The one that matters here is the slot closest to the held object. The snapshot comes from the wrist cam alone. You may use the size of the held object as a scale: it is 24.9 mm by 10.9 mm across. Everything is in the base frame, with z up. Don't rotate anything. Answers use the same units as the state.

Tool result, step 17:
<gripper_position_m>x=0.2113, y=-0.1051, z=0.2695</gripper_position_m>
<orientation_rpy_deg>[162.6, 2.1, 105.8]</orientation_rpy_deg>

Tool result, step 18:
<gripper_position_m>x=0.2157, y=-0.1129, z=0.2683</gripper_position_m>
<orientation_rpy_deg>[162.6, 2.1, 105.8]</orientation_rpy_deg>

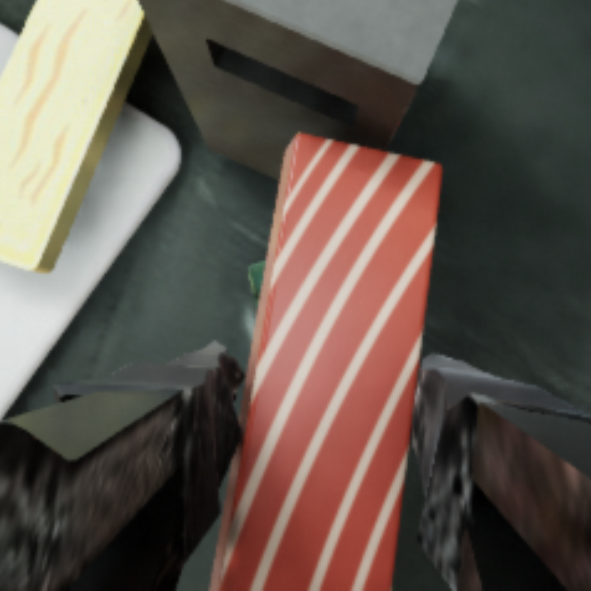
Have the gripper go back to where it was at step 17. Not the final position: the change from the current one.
x=-0.0044, y=0.0078, z=0.0012
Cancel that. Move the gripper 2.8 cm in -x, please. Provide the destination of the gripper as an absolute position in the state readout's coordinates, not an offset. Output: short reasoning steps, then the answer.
Now at x=0.2157, y=-0.1129, z=0.2683
Move by x=-0.0280, y=0.0000, z=0.0000
x: 0.2157 - 0.0280 = 0.1877
y: -0.1129 + 0.0000 = -0.1129
z: 0.2683 + 0.0000 = 0.2683
Answer: x=0.1877, y=-0.1129, z=0.2683
